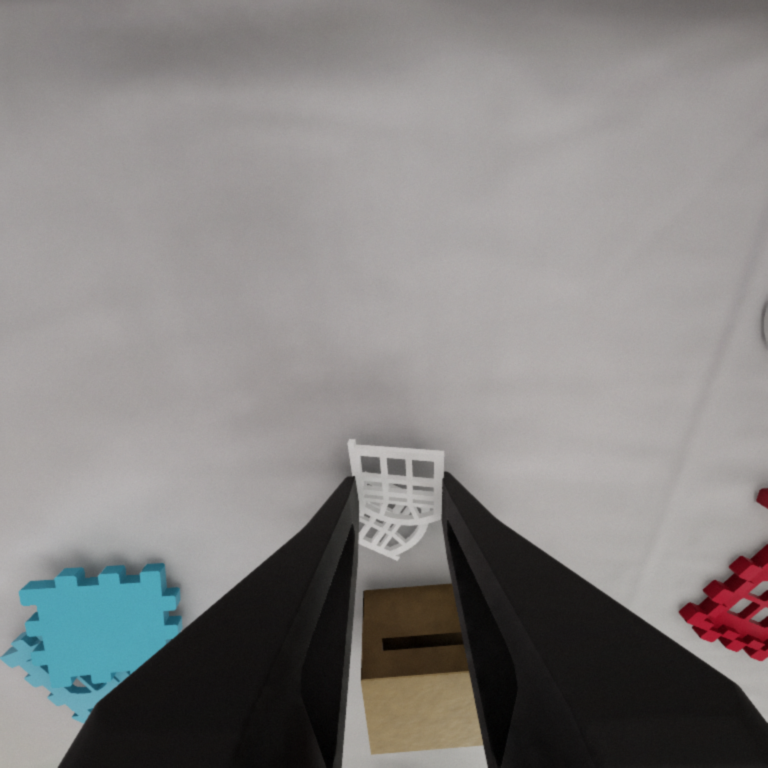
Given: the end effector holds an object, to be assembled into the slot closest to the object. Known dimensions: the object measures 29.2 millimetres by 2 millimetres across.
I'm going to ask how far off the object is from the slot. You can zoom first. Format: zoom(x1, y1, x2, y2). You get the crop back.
zoom(250, 380, 590, 720)
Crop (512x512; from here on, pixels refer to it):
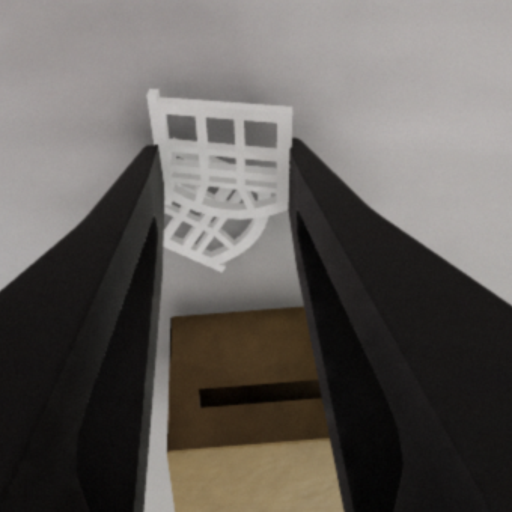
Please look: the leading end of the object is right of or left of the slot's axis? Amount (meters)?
Left, 0.0073 m
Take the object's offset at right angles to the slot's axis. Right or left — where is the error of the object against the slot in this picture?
Left
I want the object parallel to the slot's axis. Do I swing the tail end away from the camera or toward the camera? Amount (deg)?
Away, 8°
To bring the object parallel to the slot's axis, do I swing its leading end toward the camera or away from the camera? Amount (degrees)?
Toward, 8°
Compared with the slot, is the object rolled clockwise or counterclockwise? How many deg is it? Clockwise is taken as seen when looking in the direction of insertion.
Clockwise, 13°
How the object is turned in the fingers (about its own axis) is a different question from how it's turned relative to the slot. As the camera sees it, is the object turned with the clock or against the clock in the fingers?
with
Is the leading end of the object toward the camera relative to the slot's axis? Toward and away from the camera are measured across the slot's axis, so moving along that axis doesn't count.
No
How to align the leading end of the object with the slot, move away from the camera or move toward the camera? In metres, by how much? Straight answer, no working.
Toward, 0.0133 m
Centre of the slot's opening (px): (265, 393)
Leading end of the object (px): (225, 214)
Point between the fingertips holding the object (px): (223, 163)
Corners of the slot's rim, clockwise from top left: (198, 389), (329, 378), (334, 397), (199, 407)
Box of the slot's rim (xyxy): [198, 378, 334, 407]
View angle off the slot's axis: 32°
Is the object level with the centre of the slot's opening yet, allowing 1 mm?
No
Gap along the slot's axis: 0.0403 m
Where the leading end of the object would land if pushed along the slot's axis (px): (233, 338)
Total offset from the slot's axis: 0.0152 m
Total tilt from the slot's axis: 8°
